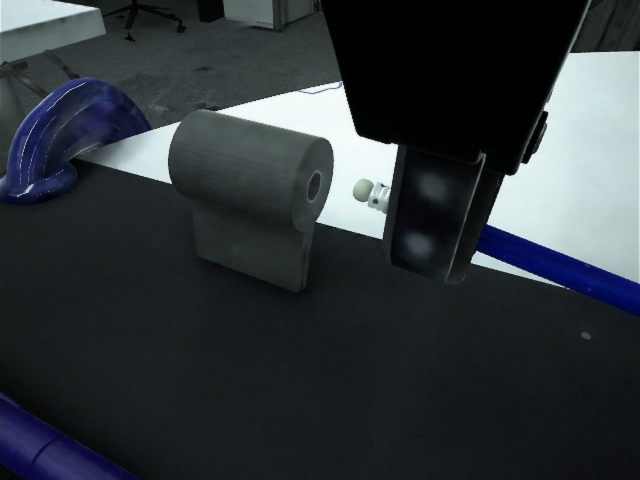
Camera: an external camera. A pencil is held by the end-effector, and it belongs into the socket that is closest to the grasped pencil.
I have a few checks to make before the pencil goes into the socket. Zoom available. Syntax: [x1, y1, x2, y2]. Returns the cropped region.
[280, 120, 390, 230]
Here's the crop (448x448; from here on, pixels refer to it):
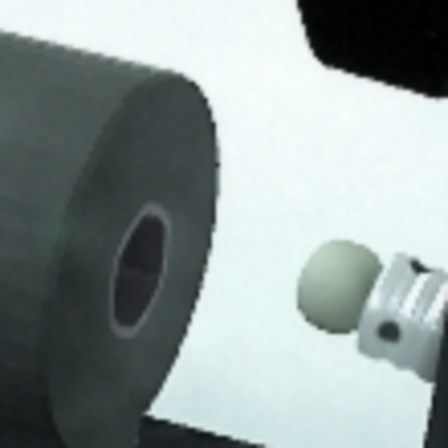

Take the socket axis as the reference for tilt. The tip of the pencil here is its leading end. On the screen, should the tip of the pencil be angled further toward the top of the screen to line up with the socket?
No

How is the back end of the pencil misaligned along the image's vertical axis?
Tilted down

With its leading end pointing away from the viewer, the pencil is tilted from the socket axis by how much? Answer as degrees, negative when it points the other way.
-3
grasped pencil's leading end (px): (301, 271)
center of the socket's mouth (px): (139, 271)
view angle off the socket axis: 69°
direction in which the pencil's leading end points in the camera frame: [-0.88, -0.39, 0.25]
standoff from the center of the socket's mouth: 11.6 mm
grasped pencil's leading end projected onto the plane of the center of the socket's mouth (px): (141, 228)
